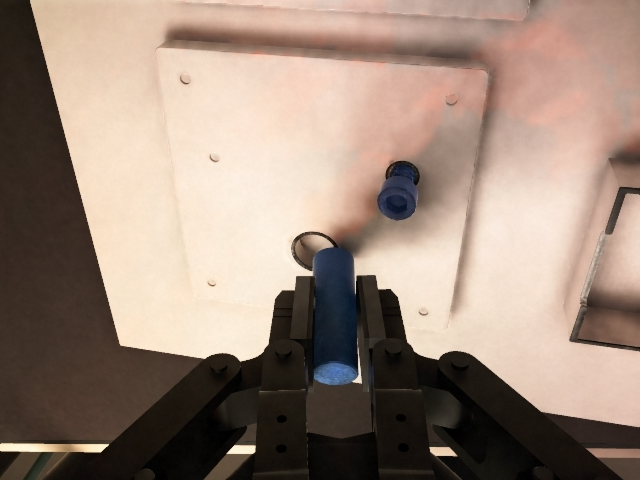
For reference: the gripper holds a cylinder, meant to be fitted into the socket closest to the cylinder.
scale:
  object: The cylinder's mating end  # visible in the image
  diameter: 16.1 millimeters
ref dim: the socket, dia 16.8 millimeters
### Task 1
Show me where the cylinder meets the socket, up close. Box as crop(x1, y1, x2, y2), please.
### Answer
crop(190, 180, 430, 420)
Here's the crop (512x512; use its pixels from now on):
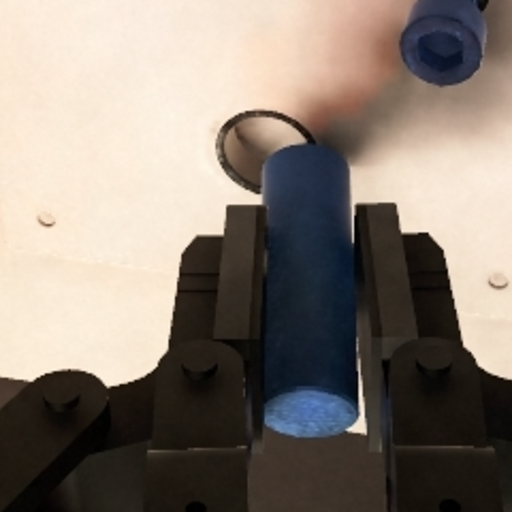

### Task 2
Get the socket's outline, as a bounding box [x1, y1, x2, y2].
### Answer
[223, 116, 311, 190]

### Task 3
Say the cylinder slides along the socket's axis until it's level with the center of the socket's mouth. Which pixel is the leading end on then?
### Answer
x=311, y=152

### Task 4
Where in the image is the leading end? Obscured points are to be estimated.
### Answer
x=306, y=170

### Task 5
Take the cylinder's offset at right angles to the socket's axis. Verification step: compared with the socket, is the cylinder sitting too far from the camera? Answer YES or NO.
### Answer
NO

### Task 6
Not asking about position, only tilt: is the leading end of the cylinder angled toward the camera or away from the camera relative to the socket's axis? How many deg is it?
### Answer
Toward, 10°

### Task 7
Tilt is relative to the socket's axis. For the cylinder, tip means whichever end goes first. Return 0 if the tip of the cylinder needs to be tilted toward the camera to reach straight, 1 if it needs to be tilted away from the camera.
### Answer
1

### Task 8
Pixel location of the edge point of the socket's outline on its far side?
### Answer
x=256, y=187

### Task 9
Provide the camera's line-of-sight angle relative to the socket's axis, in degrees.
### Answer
38°

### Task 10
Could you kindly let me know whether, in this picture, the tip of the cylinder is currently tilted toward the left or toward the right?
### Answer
The tip is tilted toward the left.

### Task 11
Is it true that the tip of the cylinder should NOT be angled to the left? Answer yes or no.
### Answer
yes

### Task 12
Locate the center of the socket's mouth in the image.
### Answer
x=267, y=154

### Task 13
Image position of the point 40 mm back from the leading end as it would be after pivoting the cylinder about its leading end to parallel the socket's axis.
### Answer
x=258, y=322

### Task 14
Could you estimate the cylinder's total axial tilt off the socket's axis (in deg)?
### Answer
17°
